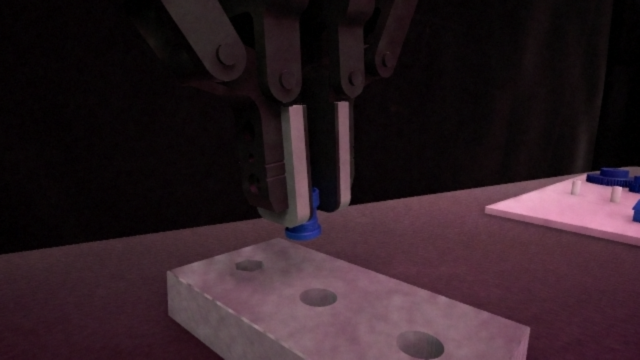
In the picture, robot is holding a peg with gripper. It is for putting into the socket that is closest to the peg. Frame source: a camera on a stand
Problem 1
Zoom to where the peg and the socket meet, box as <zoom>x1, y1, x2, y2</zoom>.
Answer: <zoom>240, 210, 370, 340</zoom>
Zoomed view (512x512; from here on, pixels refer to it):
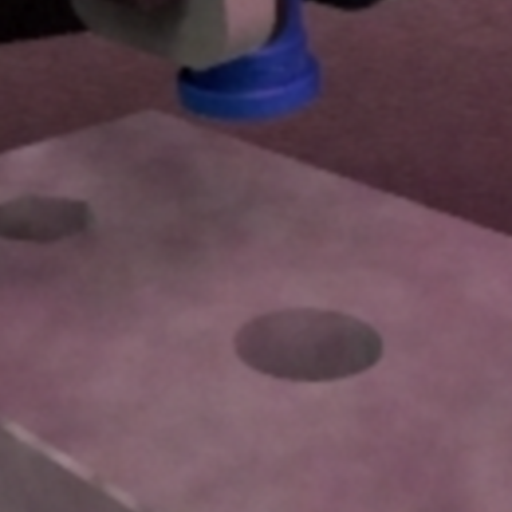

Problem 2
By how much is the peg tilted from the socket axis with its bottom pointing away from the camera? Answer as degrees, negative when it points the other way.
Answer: 4

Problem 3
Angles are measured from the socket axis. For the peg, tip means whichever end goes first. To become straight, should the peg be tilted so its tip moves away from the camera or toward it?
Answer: It should be tilted so its tip moves toward the camera.

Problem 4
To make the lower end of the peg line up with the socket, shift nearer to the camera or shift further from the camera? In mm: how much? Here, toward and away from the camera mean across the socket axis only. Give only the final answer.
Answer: further, 2.8 mm

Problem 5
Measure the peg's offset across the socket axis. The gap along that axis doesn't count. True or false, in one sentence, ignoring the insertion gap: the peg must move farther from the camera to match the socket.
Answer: True, it must move farther from the camera.

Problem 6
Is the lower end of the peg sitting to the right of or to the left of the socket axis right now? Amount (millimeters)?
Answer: left, 6.1 mm

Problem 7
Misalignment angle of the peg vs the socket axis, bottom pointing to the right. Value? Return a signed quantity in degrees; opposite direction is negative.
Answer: 5

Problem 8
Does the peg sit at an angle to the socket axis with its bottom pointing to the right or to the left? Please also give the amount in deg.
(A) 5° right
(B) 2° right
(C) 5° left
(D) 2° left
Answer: A

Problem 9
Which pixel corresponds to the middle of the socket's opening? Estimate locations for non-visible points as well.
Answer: (307, 343)

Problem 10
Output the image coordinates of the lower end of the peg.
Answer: (250, 93)

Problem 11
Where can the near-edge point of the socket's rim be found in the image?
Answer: (308, 381)

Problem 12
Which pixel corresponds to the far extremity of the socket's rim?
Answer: (307, 308)

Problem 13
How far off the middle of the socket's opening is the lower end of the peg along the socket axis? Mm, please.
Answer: 25.6 mm

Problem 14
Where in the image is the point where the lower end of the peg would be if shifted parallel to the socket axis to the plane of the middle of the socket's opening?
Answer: (243, 356)

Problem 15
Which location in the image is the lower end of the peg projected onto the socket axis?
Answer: (316, 86)

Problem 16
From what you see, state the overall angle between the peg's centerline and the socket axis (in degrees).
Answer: 7°
